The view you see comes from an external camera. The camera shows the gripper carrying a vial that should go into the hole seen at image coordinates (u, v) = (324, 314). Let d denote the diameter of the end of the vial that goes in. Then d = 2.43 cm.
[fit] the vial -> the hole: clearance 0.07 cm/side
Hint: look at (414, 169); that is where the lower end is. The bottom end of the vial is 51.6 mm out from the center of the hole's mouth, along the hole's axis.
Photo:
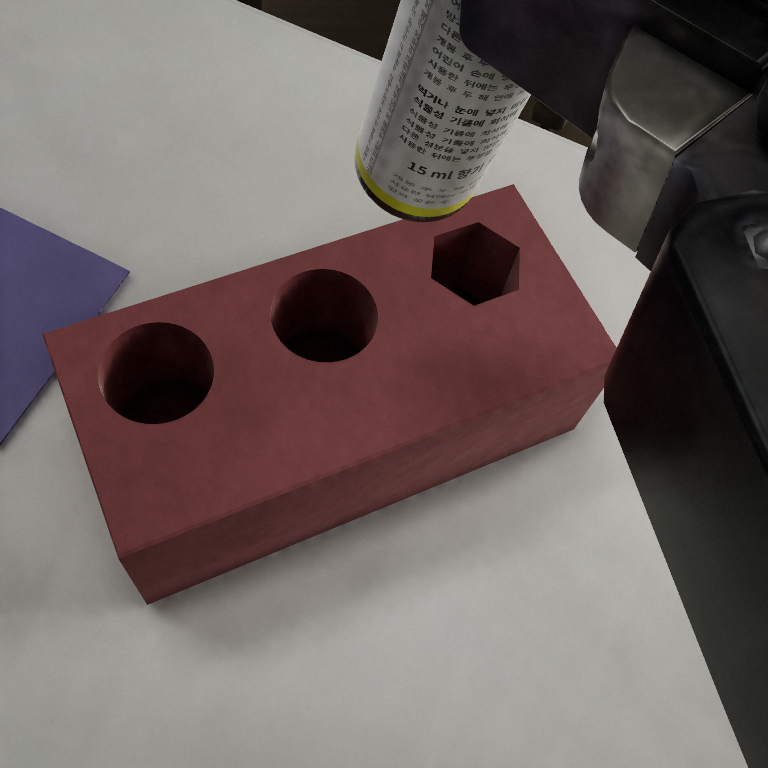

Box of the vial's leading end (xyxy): [353, 116, 473, 225]

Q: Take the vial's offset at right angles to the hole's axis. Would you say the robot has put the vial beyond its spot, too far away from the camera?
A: Yes

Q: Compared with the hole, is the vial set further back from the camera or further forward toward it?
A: Further back

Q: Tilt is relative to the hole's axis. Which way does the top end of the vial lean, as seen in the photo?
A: Right

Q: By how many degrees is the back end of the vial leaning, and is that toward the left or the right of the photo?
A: 7.8°, toward the right.
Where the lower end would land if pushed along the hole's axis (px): (386, 311)
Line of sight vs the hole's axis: 30.9°
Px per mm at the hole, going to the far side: 3.6

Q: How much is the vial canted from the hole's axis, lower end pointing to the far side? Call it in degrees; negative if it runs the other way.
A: 6.5
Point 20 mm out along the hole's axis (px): (328, 267)
